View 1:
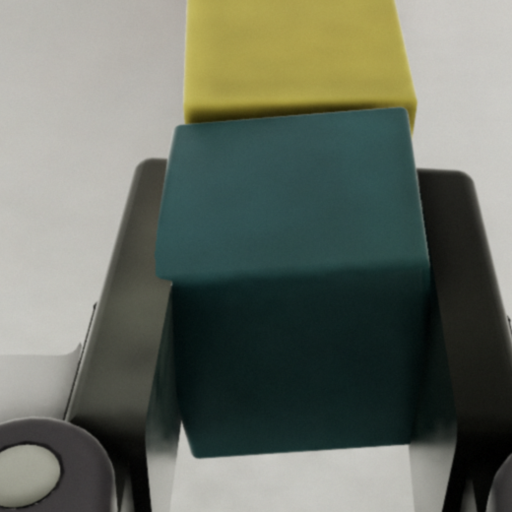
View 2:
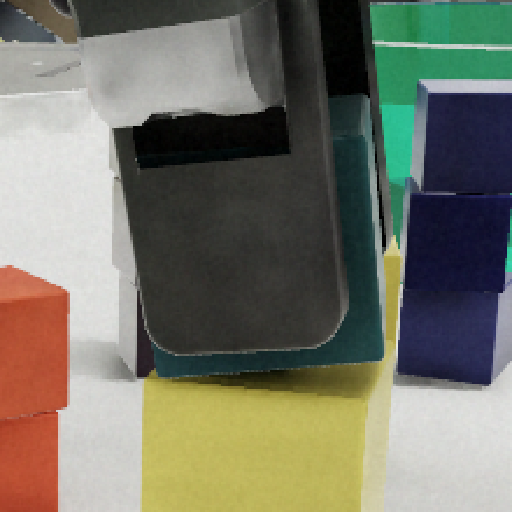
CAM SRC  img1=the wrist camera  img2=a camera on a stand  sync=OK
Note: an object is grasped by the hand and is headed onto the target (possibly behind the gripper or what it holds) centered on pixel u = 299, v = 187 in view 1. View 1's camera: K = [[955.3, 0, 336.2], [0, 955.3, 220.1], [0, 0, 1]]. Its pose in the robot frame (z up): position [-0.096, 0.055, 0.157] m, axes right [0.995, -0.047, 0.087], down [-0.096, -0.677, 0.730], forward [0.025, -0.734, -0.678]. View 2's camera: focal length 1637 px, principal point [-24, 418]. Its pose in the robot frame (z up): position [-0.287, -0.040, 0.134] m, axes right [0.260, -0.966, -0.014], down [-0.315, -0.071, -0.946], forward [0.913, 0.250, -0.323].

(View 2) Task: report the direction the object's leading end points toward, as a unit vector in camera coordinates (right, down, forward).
[0.16, 0.93, 0.34]
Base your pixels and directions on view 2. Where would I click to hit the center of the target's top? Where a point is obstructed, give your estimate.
[273, 358]
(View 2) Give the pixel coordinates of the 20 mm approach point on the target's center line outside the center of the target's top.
[281, 192]
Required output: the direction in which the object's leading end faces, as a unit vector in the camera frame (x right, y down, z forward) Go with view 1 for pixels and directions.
[-0.02, -0.63, 0.77]
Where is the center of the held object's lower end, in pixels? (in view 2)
[275, 336]
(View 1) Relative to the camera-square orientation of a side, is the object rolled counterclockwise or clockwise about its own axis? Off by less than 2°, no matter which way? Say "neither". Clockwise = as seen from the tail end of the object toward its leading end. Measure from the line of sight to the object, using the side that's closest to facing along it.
Counterclockwise
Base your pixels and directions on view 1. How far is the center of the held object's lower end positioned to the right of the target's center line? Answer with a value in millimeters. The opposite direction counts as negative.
0.0
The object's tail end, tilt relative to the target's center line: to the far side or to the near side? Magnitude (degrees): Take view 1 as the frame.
7.9° to the near side
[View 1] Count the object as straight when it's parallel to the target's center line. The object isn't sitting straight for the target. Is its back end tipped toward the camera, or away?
Toward
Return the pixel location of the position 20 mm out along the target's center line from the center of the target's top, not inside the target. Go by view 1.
[311, 324]
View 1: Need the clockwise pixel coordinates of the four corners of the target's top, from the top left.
[180, 104], [421, 100], [398, 256], [195, 263]
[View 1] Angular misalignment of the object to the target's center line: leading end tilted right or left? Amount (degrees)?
3.5° right
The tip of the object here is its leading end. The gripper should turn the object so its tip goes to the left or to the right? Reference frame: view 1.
So the tip goes to the left.
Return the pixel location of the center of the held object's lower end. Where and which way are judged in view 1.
[301, 205]
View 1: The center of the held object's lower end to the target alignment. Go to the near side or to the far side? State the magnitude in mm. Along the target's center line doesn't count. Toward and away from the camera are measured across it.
0.2 mm to the near side
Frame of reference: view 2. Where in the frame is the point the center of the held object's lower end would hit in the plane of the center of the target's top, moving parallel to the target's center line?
[274, 358]
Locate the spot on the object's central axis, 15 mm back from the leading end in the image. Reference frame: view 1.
[300, 295]
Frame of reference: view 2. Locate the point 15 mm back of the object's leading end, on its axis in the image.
[262, 213]
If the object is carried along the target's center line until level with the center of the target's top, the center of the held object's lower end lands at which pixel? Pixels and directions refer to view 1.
[300, 188]
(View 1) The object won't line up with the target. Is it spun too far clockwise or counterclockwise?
It's spun 7.1° too far counterclockwise.
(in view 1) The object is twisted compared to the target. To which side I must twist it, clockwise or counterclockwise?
Clockwise
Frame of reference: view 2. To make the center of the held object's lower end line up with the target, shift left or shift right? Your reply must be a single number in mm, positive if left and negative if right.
+0.2
